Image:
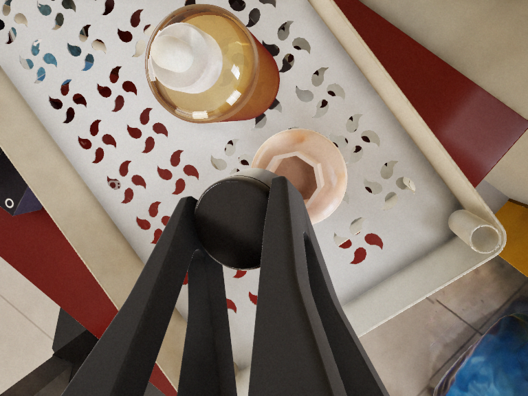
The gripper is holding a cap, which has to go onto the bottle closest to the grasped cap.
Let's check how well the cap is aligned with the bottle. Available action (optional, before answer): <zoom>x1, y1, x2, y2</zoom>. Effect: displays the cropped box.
<zoom>180, 110, 340, 270</zoom>
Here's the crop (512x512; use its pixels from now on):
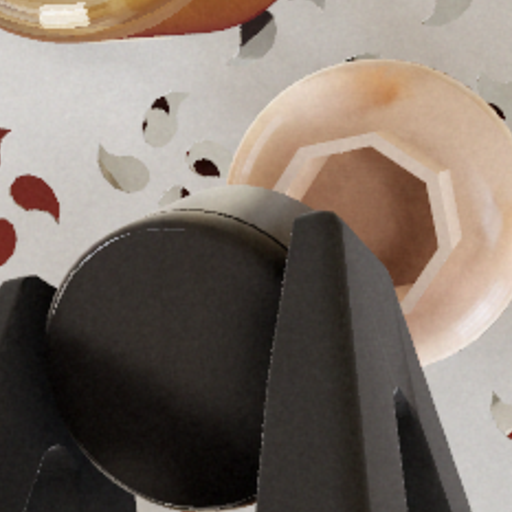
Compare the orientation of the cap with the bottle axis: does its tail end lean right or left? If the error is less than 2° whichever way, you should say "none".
Left
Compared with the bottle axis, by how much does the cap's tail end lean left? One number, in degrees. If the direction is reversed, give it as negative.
+7
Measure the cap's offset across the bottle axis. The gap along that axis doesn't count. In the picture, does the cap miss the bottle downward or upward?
It misses downward in the picture.
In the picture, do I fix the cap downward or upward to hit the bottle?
Fix it upward in the picture.
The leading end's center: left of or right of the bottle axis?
Left
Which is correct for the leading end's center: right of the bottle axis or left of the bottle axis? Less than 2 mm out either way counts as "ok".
Left
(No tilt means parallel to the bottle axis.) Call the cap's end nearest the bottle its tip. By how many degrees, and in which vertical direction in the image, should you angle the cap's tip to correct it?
7° down
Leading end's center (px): [246, 317]
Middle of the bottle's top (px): [354, 230]
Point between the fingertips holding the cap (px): [191, 269]
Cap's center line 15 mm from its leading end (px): [188, 363]
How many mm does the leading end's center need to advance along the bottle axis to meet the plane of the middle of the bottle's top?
Hard to tell from nearly end-on: roughly 7 to 22 mm. A look from the side would help.
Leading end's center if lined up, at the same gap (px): [327, 250]
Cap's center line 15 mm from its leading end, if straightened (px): [209, 345]
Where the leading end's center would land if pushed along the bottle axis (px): [282, 289]
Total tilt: 10°
